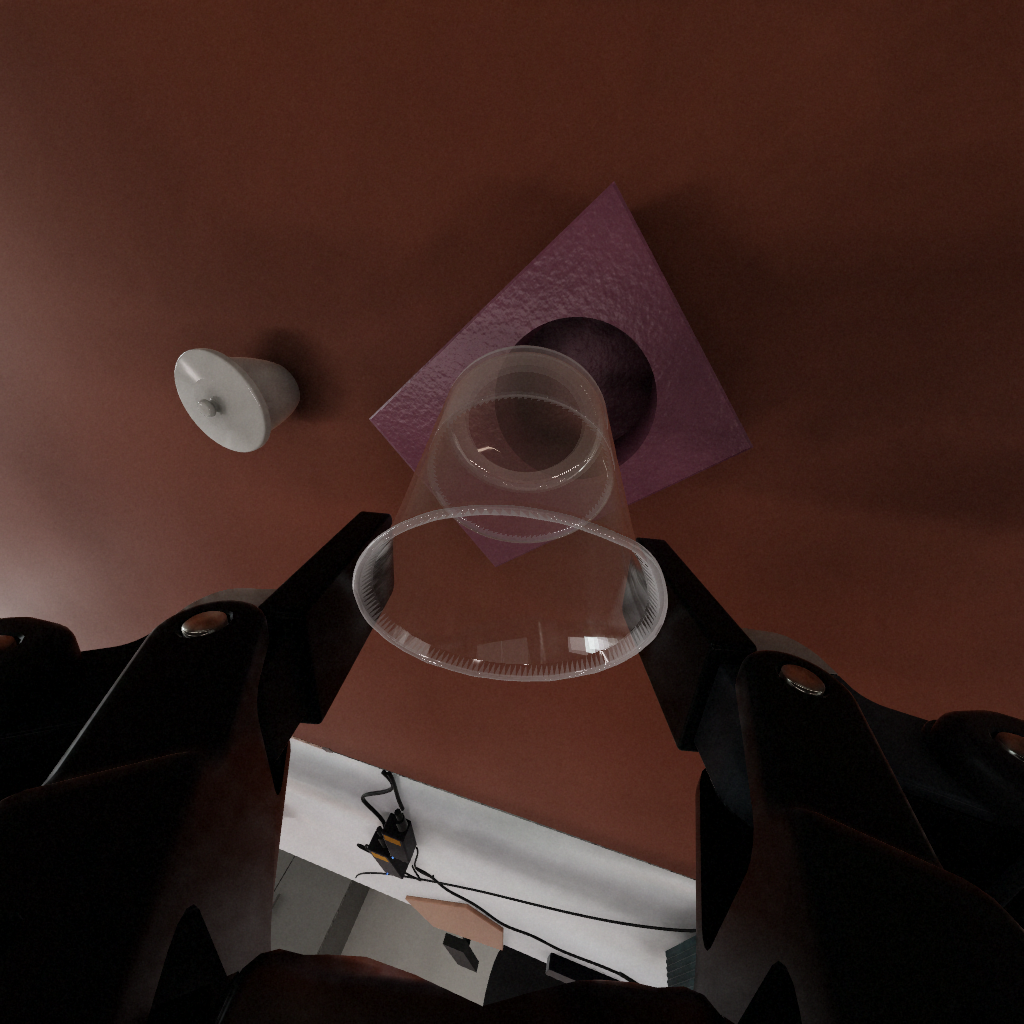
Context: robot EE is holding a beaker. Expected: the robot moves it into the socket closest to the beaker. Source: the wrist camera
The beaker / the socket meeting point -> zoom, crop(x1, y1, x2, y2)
crop(270, 220, 750, 700)
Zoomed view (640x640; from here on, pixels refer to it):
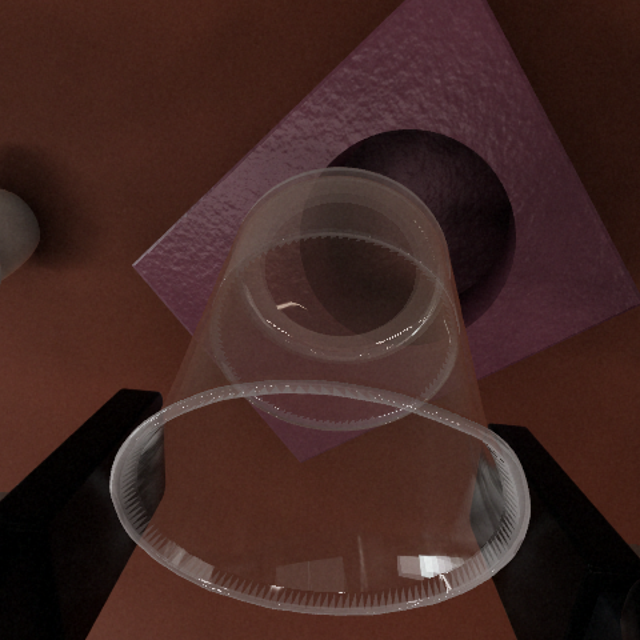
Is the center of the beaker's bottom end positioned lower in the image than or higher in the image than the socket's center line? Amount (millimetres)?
4.5 mm lower
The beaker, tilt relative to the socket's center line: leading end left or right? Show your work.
Leading end at (340, 272)
50 mm back along its center line: (326, 421)
If it were straight, that would be at (267, 367)
The difference has a component of 53.3 px right
At about 5.65 px/mm, that's 53.3 / 5.65 = 9.4 mm
Its back end leans asin(9.4 / 50) = 11° that way, so its leading end points left
Answer: Left
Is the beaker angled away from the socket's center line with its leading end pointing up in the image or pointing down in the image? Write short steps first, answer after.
Leading end at (340, 272)
50 mm back along its center line: (326, 421)
If it were straight, that would be at (267, 367)
The difference has a component of 51.8 px down in the image
At about 4.96 px/mm, that's 51.8 / 4.96 = 10.4 mm
Its back end leans asin(10.4 / 50) = 12° that way, so its leading end points up in the image
Answer: Up
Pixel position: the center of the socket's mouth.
(401, 249)
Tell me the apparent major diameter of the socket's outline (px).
218
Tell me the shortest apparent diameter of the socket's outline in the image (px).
214
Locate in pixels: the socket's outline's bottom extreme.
(393, 345)
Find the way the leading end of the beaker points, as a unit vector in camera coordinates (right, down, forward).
[0.07, -0.69, 0.72]
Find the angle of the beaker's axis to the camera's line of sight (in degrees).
31
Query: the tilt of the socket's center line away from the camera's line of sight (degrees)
17
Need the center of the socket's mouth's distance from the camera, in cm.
13.0 cm
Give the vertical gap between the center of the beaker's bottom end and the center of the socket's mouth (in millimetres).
8.0
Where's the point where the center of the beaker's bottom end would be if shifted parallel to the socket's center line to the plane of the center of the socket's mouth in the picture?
(347, 262)
